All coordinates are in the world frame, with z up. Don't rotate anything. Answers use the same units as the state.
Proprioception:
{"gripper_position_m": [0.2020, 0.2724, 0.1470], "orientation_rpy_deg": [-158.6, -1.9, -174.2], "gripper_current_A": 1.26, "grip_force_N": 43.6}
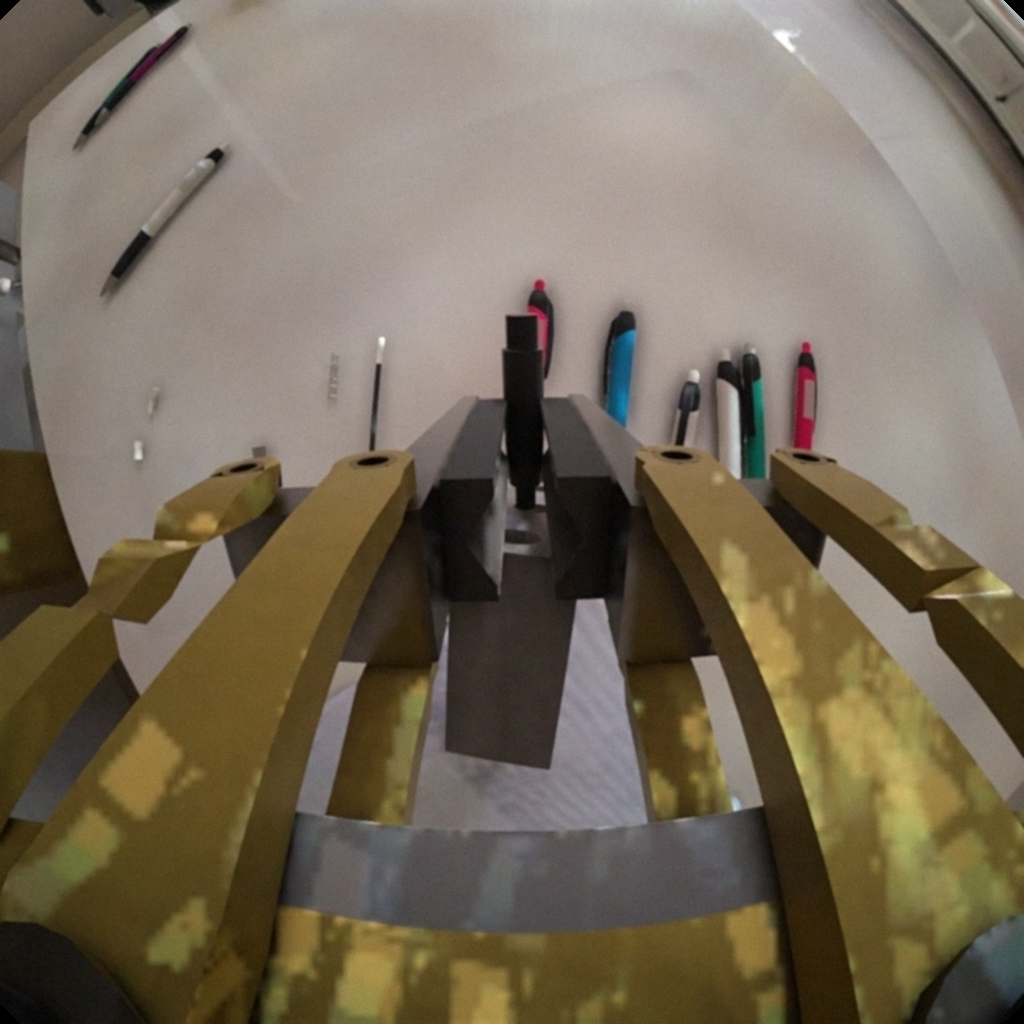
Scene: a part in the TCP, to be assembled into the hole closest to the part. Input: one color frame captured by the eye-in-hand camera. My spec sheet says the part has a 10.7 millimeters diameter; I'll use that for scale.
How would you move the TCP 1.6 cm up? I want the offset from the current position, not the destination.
[0.0000, 0.0000, 0.0160]
